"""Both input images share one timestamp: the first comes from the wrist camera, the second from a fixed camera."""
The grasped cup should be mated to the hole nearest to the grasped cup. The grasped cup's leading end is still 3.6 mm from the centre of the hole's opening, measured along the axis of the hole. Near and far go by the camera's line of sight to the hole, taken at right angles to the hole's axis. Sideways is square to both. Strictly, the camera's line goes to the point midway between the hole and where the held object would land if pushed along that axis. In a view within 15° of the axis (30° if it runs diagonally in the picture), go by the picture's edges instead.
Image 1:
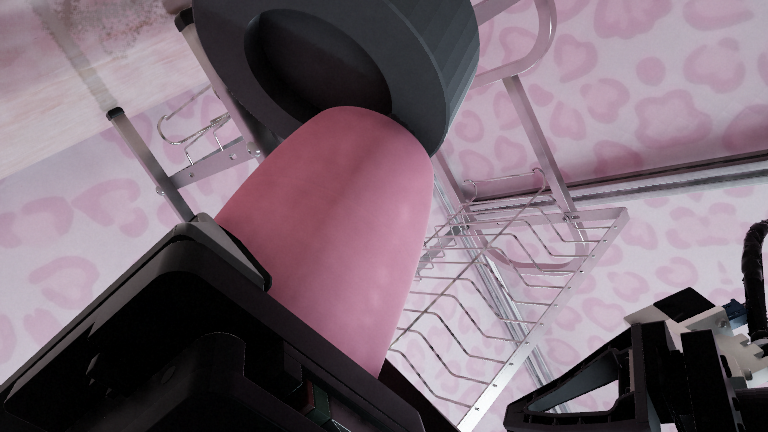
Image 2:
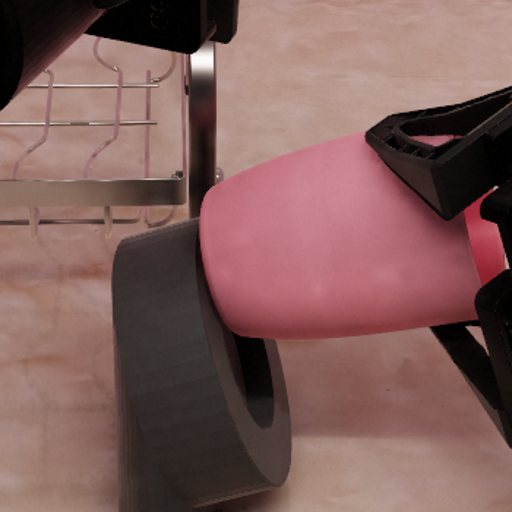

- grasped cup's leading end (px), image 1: x=372, y=155
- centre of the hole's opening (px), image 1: x=316, y=81
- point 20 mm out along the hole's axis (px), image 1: x=292, y=117
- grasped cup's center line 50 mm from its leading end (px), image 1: x=320, y=247
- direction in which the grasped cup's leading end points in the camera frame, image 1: [0.38, -0.76, 0.53]
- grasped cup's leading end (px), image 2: x=222, y=262
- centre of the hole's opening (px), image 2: x=246, y=349
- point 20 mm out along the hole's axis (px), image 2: x=295, y=337
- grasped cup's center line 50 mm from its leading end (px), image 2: x=347, y=237
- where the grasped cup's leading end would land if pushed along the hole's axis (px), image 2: x=213, y=265
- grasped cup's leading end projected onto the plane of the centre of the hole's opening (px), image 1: x=375, y=149

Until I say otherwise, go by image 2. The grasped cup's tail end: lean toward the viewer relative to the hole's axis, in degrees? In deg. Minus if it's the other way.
3

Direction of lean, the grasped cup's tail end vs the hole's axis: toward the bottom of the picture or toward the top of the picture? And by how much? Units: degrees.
down, 4°

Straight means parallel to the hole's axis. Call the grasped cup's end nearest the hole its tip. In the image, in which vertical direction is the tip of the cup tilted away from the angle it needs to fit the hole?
Up

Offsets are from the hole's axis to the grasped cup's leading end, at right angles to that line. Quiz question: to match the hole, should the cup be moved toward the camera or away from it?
Away from it

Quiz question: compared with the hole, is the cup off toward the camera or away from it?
Toward it

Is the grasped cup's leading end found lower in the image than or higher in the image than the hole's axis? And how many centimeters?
higher, 3.51 cm

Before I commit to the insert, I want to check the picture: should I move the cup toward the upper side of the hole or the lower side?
Move it toward the lower side in the picture.

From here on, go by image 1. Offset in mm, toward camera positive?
-17.7 mm

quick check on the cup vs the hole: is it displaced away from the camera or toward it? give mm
away from the camera, 17.7 mm

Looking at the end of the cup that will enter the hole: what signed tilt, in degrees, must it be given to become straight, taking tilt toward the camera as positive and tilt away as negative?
5°

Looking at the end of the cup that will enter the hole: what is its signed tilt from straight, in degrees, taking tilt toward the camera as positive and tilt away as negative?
-5°
